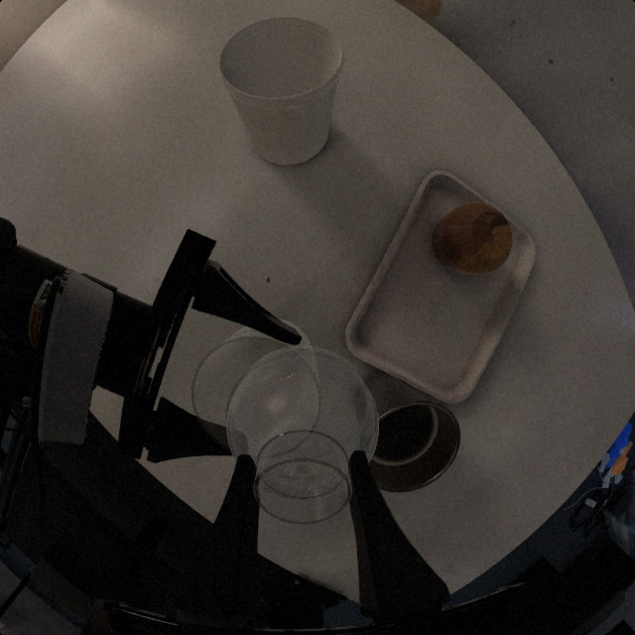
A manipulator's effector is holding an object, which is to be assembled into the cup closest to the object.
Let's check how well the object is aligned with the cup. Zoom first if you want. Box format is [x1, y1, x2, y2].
[90, 190, 470, 570]
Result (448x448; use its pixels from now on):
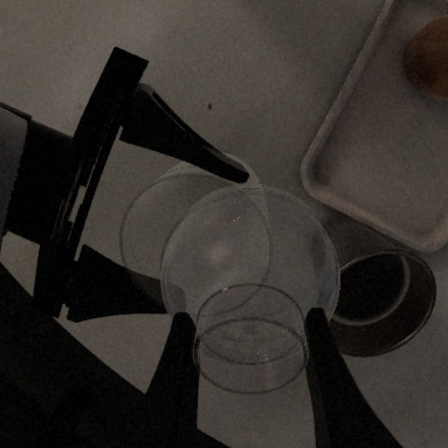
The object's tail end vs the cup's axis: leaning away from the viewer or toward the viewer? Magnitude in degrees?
away, 6°
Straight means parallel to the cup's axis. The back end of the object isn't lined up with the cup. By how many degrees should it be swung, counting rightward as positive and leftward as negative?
-2°
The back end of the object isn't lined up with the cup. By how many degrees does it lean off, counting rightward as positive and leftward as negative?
+2°
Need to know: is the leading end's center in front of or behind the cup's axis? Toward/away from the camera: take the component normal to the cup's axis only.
in front
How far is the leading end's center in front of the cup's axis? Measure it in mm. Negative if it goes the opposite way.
7
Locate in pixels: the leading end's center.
[250, 256]
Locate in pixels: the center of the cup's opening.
[193, 250]
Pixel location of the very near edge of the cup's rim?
[208, 178]
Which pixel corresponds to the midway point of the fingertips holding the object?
[250, 324]
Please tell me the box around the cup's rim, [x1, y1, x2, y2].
[122, 176, 269, 314]
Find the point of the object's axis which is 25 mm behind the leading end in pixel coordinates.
[250, 282]
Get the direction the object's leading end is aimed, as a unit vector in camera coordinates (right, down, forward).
[-0.04, -0.21, 0.98]
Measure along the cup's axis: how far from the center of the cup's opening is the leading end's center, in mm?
7 mm
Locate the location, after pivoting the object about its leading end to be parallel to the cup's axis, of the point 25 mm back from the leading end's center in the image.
[250, 277]
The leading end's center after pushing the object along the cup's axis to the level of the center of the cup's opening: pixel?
[250, 251]
